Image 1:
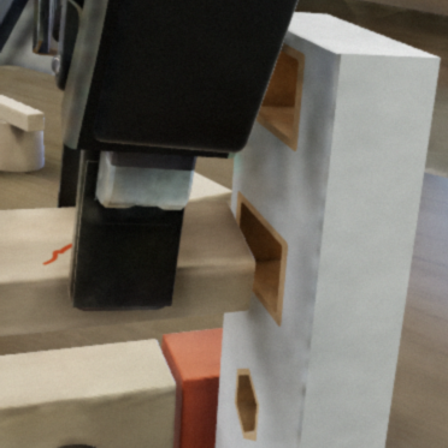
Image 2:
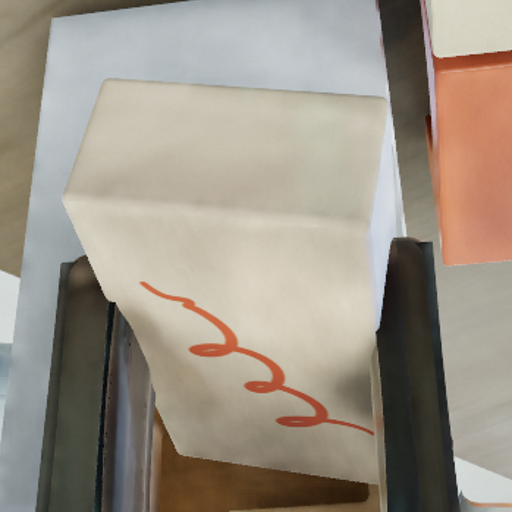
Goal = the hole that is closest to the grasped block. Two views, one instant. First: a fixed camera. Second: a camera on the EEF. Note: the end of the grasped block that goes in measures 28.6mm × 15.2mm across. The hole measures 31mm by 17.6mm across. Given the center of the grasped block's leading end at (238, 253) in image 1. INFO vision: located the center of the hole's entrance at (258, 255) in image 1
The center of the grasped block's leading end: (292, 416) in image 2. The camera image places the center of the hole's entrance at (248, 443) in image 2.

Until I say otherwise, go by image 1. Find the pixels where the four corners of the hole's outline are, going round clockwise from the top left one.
(241, 200), (282, 246), (276, 314), (237, 263)
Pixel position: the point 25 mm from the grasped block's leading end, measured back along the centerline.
(136, 261)
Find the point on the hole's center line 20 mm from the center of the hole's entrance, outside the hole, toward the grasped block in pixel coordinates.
(177, 261)
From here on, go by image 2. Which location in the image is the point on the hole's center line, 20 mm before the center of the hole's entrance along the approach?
(221, 380)
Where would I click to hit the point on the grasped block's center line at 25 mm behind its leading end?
(269, 326)
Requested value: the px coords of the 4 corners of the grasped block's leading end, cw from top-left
(201, 351), (406, 377), (393, 489), (176, 456)
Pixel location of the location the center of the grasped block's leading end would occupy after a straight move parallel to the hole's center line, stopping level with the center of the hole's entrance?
(295, 425)
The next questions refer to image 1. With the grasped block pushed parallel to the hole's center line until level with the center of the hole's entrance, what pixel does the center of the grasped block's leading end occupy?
(249, 252)
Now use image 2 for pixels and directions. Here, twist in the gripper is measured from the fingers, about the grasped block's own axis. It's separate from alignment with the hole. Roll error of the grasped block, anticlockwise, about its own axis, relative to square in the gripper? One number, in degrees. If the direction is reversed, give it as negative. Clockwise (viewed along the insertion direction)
-10.9
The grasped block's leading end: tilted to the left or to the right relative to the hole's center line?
Left
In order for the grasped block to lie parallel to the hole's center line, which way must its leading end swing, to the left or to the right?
Right
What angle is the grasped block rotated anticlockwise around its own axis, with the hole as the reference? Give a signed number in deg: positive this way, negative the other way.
-12.1
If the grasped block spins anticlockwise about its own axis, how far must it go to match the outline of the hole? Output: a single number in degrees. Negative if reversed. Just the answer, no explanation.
+12.1
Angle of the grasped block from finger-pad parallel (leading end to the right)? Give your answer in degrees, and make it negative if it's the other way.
+0.1
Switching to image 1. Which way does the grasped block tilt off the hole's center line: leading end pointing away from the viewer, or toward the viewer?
Toward
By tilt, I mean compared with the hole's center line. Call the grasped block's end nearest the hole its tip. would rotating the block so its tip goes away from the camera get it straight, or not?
yes
